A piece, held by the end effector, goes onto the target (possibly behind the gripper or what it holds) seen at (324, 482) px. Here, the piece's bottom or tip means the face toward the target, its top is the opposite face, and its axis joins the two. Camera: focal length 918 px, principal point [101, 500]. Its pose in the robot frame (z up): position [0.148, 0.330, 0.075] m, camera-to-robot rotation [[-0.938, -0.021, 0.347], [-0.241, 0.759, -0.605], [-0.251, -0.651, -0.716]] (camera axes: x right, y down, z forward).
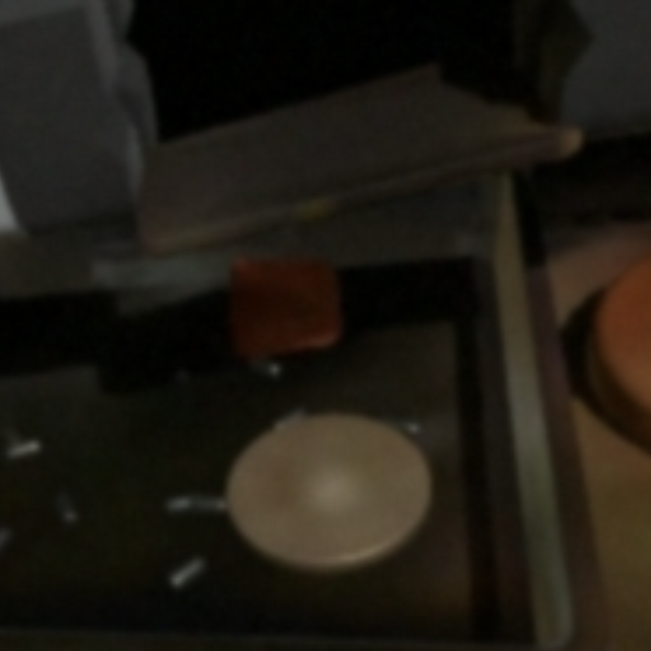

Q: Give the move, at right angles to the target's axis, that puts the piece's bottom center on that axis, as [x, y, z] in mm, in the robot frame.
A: [2.4, 3.8, 0.0]
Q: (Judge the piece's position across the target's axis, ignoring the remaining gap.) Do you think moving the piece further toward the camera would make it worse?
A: No
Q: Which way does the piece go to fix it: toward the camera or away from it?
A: Toward the camera, 3 mm.
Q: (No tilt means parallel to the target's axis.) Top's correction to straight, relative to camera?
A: 2° toward the camera.
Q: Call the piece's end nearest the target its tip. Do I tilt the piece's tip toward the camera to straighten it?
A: No.
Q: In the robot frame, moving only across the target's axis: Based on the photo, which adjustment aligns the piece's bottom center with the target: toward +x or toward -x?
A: +x
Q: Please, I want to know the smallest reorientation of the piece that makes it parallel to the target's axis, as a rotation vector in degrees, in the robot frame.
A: [-2, -1, 0]
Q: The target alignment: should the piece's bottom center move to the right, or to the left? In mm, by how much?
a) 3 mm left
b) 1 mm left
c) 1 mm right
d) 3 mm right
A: a
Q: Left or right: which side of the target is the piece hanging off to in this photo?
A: right
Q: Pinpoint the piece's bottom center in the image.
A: [329, 167]
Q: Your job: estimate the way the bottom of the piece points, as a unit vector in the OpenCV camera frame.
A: [0.25, 0.67, 0.69]
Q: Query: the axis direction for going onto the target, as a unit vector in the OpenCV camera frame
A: [0.25, 0.65, 0.72]
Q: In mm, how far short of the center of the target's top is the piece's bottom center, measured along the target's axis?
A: 32 mm
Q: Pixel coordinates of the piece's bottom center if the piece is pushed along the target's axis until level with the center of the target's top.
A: [352, 454]
